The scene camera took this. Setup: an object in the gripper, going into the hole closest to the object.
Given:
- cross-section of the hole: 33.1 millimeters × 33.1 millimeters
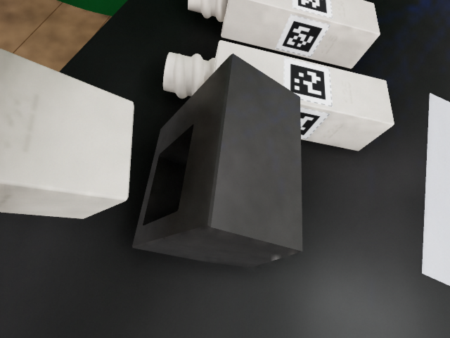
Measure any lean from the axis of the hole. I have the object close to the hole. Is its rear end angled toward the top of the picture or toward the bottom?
Bottom

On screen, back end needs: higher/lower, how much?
Higher, 5.3°

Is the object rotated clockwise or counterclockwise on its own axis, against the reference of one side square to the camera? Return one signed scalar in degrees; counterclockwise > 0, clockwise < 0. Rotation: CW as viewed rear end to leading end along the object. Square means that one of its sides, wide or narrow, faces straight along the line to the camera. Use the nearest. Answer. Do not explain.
+22.2

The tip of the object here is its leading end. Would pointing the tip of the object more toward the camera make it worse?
No

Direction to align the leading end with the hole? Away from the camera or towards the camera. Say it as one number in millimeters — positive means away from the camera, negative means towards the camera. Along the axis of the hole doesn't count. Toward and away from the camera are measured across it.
+6.3
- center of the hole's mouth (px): [166, 177]
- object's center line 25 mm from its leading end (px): [15, 142]
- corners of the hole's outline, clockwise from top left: [159, 154], [194, 123], [178, 210], [142, 226]
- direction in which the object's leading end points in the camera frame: [0.70, 0.21, 0.69]
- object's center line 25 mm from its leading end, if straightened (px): [18, 134]
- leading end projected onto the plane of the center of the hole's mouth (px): [170, 183]
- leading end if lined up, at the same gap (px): [108, 157]
